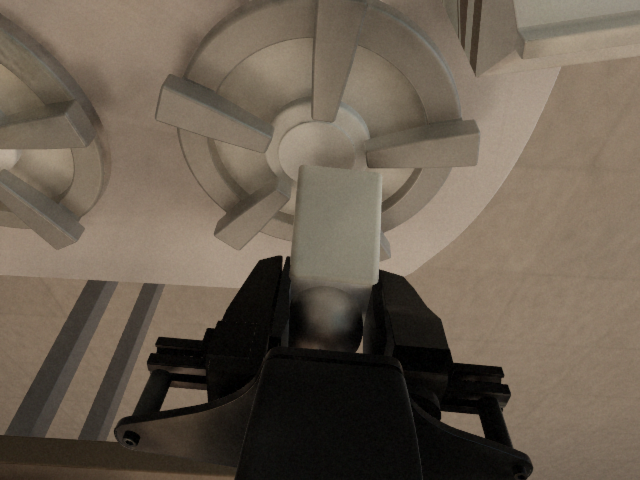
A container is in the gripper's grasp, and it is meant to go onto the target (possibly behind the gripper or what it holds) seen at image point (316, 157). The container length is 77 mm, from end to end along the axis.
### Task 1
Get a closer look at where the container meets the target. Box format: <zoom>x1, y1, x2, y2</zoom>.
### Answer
<zoom>160, 50, 490, 380</zoom>
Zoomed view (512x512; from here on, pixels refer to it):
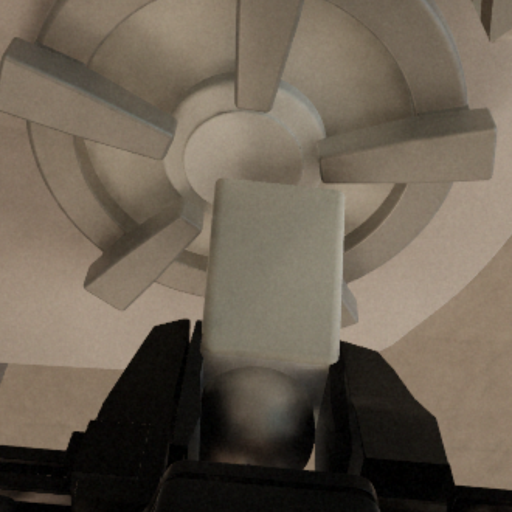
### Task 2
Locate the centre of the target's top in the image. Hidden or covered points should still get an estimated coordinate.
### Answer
(243, 166)
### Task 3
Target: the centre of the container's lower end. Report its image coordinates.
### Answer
(273, 232)
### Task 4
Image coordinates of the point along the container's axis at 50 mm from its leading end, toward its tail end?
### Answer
(264, 374)
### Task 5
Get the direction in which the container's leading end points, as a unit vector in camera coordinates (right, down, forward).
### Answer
[0.07, -0.72, 0.69]
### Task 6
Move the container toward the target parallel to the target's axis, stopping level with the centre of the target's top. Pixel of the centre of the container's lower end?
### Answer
(275, 187)
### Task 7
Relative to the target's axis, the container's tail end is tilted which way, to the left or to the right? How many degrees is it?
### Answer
left, 1 degree
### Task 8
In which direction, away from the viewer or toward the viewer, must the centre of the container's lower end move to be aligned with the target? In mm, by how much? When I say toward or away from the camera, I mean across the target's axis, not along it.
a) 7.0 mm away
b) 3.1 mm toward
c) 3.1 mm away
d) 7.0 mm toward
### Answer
d
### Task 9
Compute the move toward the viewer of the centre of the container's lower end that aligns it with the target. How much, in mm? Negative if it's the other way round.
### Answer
7.0
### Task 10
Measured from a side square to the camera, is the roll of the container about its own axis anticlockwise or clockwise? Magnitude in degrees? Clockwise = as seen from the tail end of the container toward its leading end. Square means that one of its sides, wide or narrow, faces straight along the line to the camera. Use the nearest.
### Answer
clockwise, 4 degrees
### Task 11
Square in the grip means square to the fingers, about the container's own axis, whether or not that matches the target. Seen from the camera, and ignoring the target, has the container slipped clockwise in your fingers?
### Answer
Yes
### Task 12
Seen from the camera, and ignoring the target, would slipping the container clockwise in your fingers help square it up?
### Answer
No
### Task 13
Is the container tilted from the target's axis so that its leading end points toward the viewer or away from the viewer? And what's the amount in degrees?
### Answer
0 degrees
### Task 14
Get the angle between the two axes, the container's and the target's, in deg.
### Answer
1 degree
